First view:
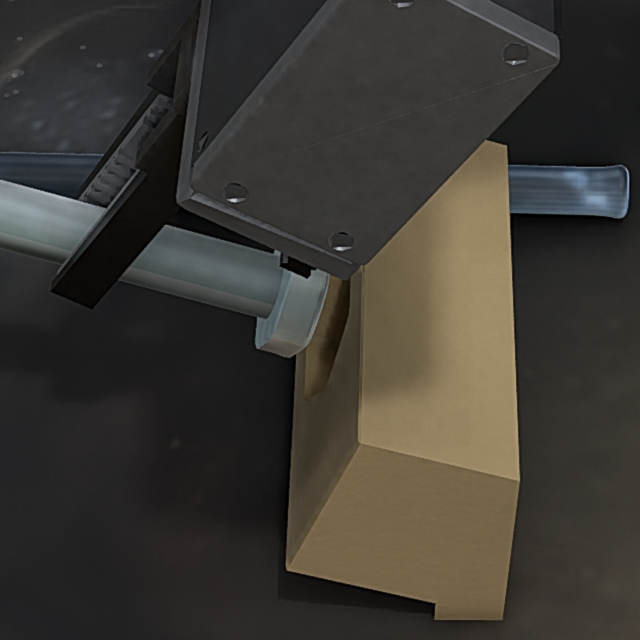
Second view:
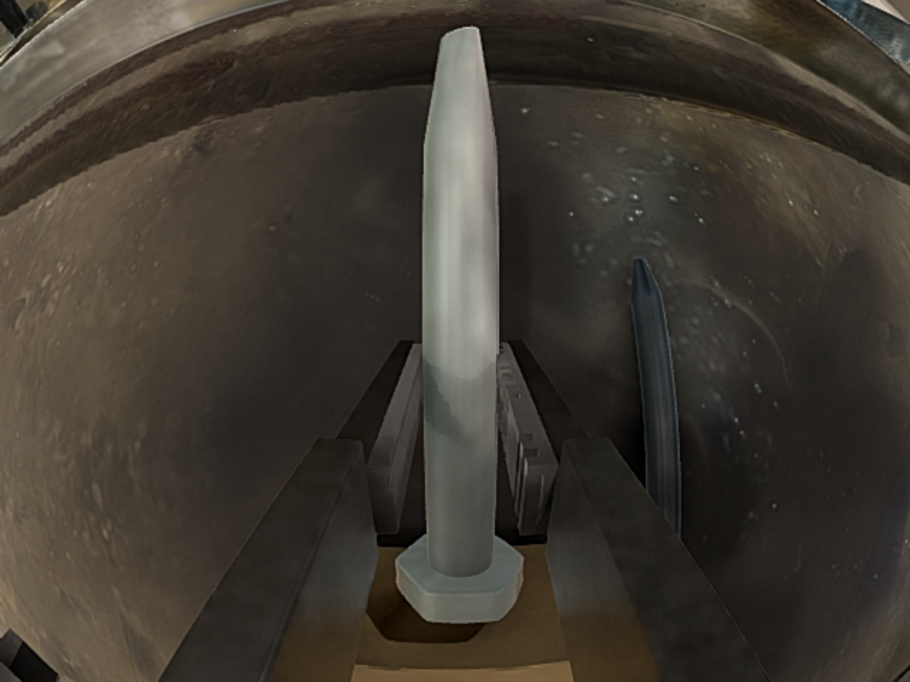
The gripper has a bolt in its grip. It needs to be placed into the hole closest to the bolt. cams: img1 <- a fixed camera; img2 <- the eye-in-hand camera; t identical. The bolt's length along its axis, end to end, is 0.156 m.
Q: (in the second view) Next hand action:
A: Move the bolt 9.2 mm left. Then slide it straight in.
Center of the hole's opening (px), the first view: (327, 329)
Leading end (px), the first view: (316, 299)
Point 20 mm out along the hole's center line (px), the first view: (256, 311)
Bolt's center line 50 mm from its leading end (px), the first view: (138, 251)
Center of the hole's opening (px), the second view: (428, 598)
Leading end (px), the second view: (460, 590)
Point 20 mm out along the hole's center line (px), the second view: (425, 544)
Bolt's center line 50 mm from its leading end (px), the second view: (460, 427)
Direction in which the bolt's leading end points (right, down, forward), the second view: [0.00, 1.00, 0.07]
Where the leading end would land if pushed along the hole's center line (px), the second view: (460, 600)
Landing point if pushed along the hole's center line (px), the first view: (329, 302)
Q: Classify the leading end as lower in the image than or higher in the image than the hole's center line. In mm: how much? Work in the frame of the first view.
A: Higher, 7.2 mm
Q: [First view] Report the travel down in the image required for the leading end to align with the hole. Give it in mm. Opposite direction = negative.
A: +7.2
